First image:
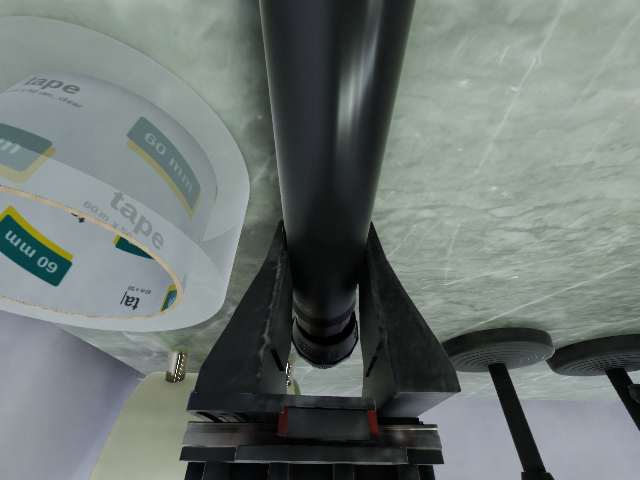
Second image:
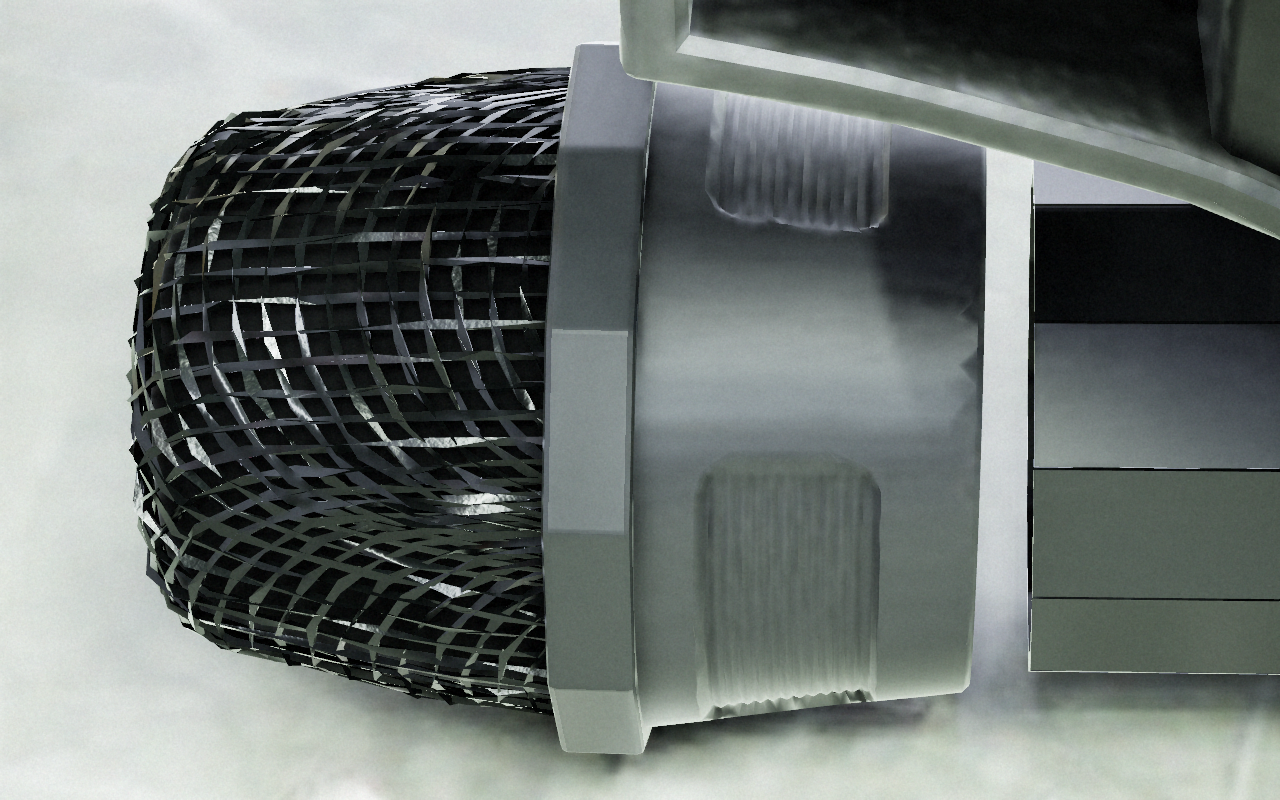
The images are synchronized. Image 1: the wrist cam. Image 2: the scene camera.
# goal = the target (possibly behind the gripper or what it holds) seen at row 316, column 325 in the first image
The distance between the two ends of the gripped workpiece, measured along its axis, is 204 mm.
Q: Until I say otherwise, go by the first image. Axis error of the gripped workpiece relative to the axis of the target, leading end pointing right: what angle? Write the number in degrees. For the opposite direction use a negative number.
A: 0.4

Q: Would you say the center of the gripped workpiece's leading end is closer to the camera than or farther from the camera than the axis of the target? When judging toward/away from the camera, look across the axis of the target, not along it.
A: farther

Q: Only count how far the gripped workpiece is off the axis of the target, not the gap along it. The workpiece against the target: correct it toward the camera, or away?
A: toward the camera

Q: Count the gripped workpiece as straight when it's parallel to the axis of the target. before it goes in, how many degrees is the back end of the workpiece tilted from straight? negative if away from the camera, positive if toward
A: +1.9°

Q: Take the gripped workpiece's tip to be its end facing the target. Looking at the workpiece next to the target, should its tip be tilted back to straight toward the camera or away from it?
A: Its tip should be tilted back toward the camera.
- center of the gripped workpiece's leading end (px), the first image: (322, 309)
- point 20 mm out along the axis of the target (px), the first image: (326, 301)
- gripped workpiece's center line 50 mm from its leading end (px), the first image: (324, 269)
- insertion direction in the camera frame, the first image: [-0.02, 0.65, 0.76]
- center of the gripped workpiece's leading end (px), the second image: (1026, 414)
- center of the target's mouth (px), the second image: (969, 402)
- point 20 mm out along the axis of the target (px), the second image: (1253, 409)
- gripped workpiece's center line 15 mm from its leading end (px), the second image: (1237, 413)
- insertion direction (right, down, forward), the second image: [-1.00, -0.03, 0.07]
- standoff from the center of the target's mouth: 4.2 mm
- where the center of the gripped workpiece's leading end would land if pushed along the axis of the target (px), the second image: (968, 412)
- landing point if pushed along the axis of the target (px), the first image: (322, 312)
